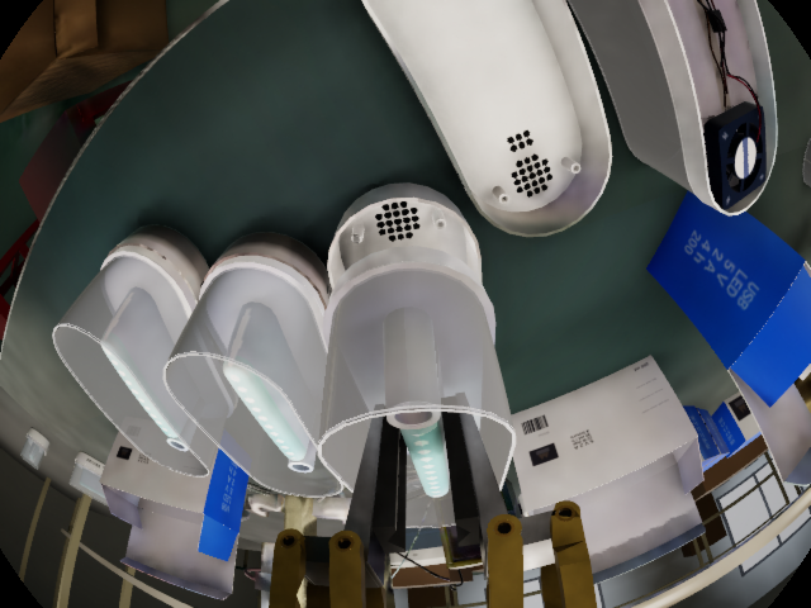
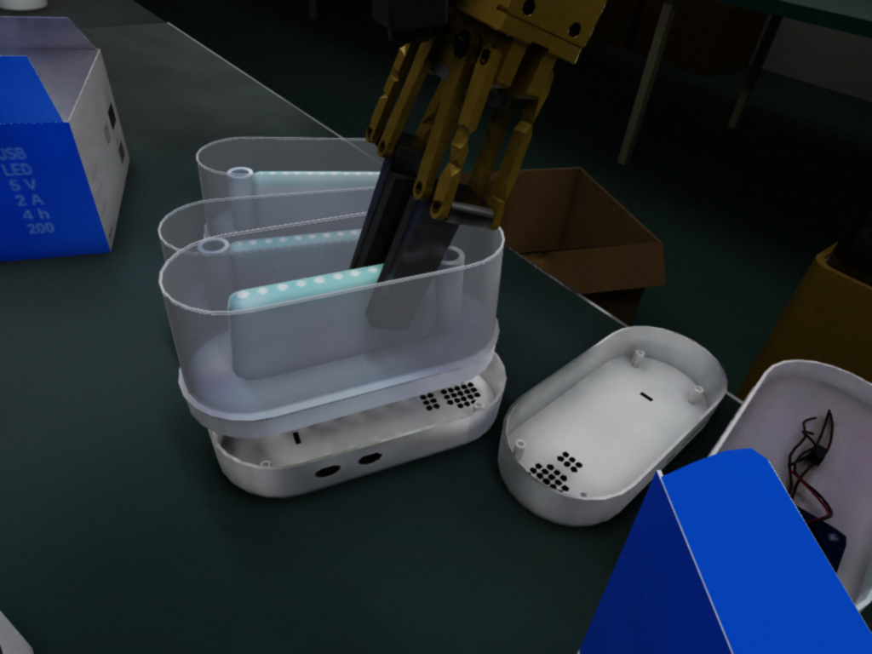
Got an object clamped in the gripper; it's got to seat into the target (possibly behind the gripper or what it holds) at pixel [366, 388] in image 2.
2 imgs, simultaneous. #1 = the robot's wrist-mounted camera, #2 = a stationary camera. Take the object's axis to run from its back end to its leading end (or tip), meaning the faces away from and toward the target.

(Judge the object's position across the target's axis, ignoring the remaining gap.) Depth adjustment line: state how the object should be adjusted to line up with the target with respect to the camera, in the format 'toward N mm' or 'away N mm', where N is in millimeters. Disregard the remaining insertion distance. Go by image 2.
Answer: away 2 mm
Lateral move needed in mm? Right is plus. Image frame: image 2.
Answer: 9 mm
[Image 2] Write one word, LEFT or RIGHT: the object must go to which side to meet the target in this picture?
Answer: RIGHT
